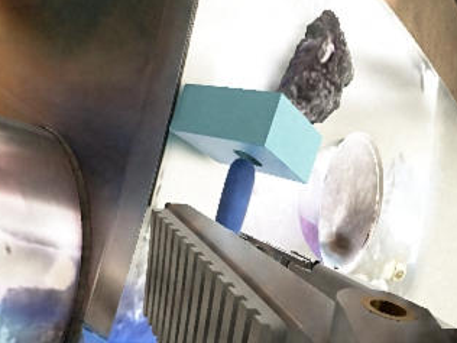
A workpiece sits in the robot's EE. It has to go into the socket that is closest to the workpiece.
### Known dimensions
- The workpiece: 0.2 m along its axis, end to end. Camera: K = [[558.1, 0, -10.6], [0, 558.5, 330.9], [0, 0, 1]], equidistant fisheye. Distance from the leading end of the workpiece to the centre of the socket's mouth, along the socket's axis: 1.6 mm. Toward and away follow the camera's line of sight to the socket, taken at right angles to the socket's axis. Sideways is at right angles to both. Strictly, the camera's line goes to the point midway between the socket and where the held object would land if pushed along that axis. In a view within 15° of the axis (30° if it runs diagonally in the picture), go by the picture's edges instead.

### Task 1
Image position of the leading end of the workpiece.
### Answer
(245, 159)
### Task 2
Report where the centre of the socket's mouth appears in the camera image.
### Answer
(248, 158)
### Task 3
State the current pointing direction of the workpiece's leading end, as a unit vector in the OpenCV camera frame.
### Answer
[0.23, -0.93, -0.29]
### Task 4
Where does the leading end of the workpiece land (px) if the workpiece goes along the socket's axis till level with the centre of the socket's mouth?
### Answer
(246, 157)
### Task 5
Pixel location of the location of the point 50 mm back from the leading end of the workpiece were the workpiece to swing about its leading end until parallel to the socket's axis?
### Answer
(226, 212)
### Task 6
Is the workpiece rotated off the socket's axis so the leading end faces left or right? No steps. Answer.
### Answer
Left
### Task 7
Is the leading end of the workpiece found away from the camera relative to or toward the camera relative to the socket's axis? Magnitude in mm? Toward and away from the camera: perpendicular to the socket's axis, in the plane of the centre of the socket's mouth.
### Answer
Hard to tell from this view: somewhere between 4.0 mm toward and 19.0 mm away. I'd look again from closer, or from another side.
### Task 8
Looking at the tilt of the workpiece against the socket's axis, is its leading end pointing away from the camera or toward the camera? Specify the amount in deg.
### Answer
Toward, 6.1°
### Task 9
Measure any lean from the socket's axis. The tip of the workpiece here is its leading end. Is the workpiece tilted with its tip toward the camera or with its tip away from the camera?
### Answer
It's tilted 6.1° with its tip toward the camera.
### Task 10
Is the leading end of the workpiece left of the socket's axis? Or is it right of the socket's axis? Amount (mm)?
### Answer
Left, 1.5 mm
